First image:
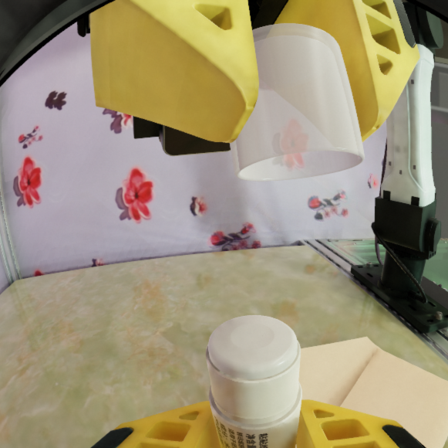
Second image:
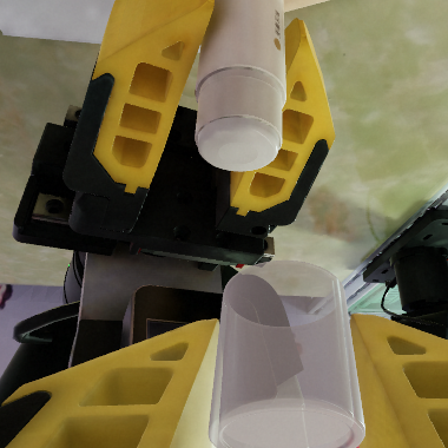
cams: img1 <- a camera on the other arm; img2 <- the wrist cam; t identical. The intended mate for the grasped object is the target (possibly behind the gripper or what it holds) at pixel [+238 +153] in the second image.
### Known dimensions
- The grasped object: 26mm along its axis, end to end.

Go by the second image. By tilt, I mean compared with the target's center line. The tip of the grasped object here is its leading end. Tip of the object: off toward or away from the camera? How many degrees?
Away, 16°
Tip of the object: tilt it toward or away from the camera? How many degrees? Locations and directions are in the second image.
Toward, 16°
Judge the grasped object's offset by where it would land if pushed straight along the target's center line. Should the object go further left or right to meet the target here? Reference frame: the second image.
left
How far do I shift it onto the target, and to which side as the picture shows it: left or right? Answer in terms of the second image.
10 mm to the left
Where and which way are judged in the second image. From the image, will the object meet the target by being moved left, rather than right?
Yes
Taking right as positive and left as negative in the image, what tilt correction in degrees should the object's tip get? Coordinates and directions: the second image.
-2°
